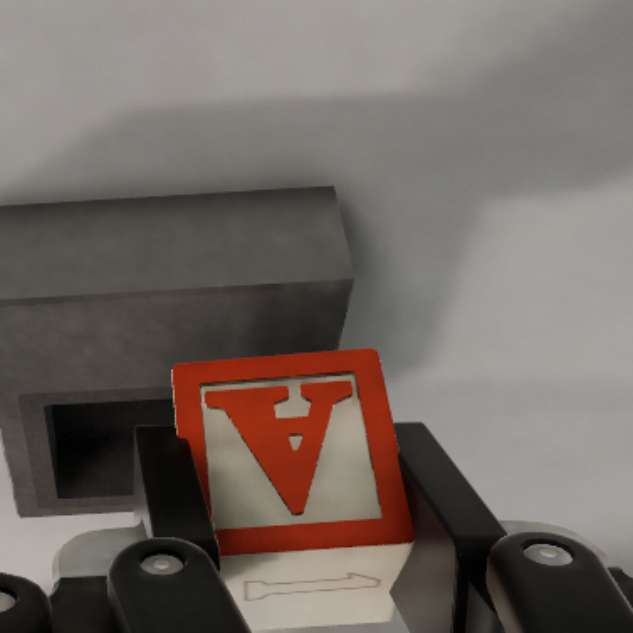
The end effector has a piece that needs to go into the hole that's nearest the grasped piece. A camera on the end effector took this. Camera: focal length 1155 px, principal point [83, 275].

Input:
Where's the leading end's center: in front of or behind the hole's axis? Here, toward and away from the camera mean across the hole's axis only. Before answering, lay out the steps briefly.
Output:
Leading end at [272, 405], hole at [150, 450]
Gap along the axis ≈ 7.9 mm
Pushed straight in, it lands at [266, 361]
Its miss has a component of 75.8 px toward the viewer
Scale that way ≈ 2.94 px/mm
Offset = 75.8 / 2.94 = 25.8 mm
=> in front
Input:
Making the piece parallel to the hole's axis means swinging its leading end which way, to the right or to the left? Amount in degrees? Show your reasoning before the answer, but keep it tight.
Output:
Leading end at [272, 405]
30 mm back along its center line: [298, 592]
If it were straight, that would be at [301, 591]
The difference has a component of 2.8 px to the left
At about 7.22 px/mm, that's 2.8 / 7.22 = 0.4 mm
Its tail end leans asin(0.4 / 30) = 1° that way, so its leading end points to the right
=> 1° left
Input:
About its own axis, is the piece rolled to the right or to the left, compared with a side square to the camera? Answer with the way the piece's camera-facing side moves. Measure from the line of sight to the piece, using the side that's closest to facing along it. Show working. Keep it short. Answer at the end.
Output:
Across its leading end, its midline runs from [176, 412] to [370, 397]
Square to the camera, that would run from [177, 416] to [370, 393]
So it's rolled about 4° to the right
=> right
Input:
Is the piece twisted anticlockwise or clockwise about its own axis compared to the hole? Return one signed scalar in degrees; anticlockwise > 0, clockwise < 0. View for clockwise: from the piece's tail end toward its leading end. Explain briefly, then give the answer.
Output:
Across its leading end, its midline runs from [176, 412] to [370, 397]
Matched to the hole, that would run from [176, 409] to [369, 400]
So it's rolled about 4° anticlockwise
=> 4
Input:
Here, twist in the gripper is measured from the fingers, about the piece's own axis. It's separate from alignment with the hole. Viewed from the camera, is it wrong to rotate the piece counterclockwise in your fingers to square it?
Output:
Yes
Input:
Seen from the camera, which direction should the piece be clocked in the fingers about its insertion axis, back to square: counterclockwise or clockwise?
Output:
clockwise
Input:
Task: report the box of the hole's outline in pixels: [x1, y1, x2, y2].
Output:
[43, 393, 256, 499]
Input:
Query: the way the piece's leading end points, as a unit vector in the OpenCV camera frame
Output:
[-0.03, -0.81, 0.59]
